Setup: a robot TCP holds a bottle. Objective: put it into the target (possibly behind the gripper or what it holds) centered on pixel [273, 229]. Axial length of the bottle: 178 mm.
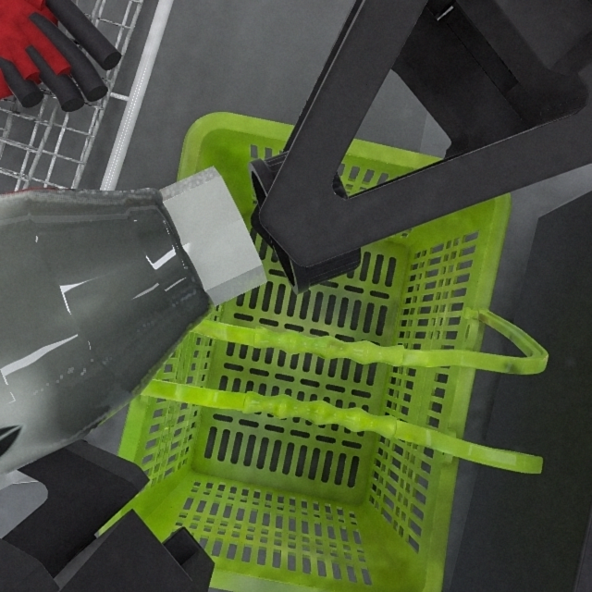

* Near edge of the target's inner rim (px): (279, 228)
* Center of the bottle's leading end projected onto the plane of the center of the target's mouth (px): (271, 212)
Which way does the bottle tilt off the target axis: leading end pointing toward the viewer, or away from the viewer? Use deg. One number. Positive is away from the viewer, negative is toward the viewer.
0.9
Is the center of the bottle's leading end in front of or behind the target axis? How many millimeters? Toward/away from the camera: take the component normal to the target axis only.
Unclear from this view: probably between 17.0 mm in front and 5.0 mm in front. A closer look or another angle would help.
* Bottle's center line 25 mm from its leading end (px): (132, 273)
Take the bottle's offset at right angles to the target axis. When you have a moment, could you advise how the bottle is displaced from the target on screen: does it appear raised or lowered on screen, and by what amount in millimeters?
Raised, 3.5 mm
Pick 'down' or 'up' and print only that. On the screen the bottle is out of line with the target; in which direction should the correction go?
down
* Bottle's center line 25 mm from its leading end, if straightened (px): (129, 265)
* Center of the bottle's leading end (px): (241, 224)
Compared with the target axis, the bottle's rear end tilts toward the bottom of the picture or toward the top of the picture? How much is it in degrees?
Down, 4.1 deg
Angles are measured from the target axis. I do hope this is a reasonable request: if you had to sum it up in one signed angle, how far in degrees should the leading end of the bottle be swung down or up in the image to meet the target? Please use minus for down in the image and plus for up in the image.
-4.1°
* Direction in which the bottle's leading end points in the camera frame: [0.90, -0.42, 0.08]
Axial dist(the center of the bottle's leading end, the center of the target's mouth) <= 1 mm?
No
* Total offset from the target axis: 10.5 mm
